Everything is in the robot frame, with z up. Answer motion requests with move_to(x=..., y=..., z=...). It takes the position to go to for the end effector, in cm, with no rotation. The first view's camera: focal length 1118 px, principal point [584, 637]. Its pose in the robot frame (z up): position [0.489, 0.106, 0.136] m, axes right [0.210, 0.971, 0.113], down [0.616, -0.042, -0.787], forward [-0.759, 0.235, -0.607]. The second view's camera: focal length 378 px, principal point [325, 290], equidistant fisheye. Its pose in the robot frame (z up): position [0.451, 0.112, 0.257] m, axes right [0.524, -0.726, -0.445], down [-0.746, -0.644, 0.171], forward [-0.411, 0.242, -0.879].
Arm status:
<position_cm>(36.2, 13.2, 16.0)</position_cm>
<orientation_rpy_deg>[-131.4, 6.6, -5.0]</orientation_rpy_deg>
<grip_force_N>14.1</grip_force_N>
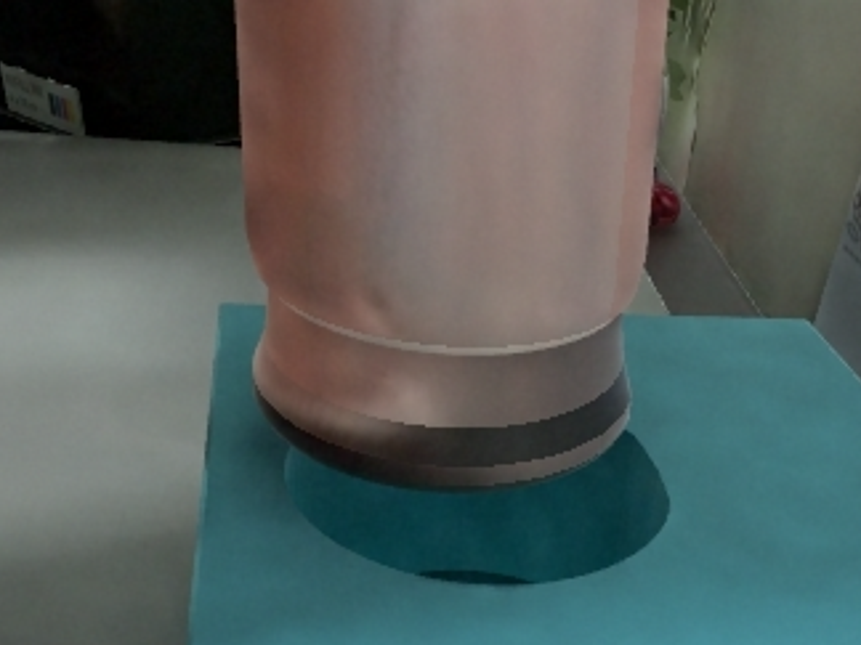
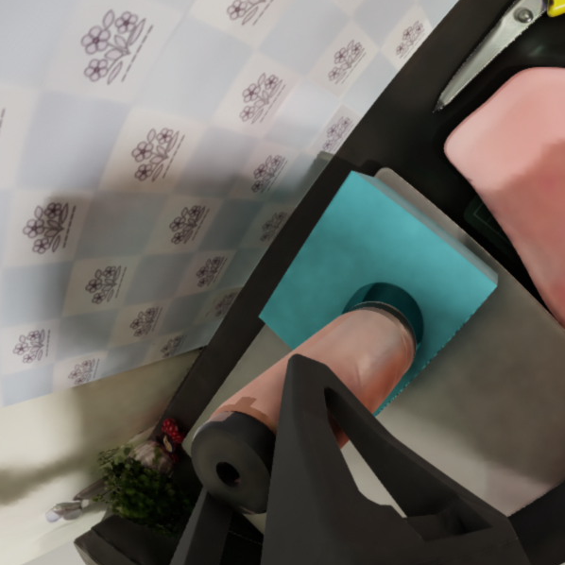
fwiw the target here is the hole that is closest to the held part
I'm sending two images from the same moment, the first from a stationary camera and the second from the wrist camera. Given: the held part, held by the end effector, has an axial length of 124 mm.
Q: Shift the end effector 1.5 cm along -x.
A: move_to(x=34.7, y=13.2, z=16.0)
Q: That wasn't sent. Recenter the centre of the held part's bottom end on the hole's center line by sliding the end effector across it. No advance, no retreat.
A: move_to(x=36.9, y=13.6, z=16.0)
